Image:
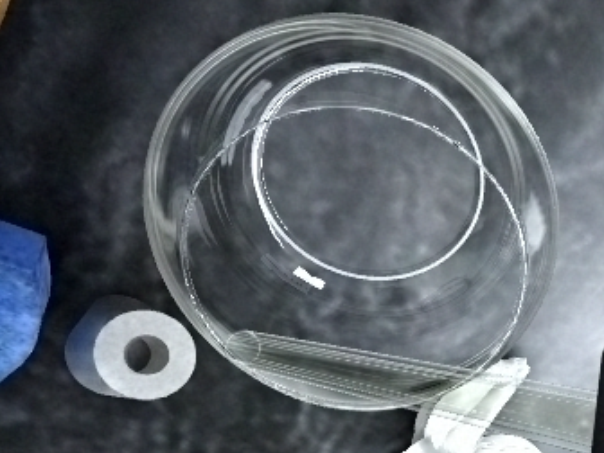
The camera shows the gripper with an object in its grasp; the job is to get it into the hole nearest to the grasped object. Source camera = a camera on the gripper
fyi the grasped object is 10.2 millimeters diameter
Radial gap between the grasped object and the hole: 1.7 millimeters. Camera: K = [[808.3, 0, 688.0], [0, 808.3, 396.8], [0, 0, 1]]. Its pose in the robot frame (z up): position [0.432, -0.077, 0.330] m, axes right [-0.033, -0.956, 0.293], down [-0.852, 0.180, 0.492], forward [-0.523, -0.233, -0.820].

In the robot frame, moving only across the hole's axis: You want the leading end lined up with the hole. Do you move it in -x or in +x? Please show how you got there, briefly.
Move down in the image ≈ 3.1 mm, along [-0.87, 0.20, 0.45]
Move away from the camera ≈ -0.4 mm, along [-0.42, -0.78, -0.46]
x: 3.1 × -0.87 + -0.4 × -0.42 = -2.5 mm
Answer: -x

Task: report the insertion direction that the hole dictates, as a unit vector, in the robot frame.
[-0.26, 0.59, -0.77]

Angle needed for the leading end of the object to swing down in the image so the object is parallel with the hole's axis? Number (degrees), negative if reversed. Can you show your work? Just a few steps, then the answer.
Leading end at (242, 348)
50 mm back along its center line: (320, 364)
If it were straight, that would be at (331, 350)
The difference has a component of 14.9 px down in the image
At about 4.13 px/mm, that's 14.9 / 4.13 = 3.6 mm
Its rear end leans asin(3.6 / 50) = 4° that way, so its leading end points up in the image
Answer: 4

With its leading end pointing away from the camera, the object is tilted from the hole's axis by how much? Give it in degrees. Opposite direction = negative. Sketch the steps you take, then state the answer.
Leading end at (242, 348)
50 mm back along its center line: (320, 364)
If it were straight, that would be at (331, 350)
The difference has a component of 10.0 px towards the camera
At about 4.04 px/mm, that's 10.0 / 4.04 = 2.5 mm
Its rear end leans asin(2.5 / 50) = 3° that way, so its leading end points away from the camera
Answer: 3
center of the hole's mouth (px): (147, 354)
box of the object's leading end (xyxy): [222, 330, 261, 366]
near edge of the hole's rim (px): (123, 354)
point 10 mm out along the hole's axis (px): (157, 355)
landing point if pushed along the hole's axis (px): (148, 345)
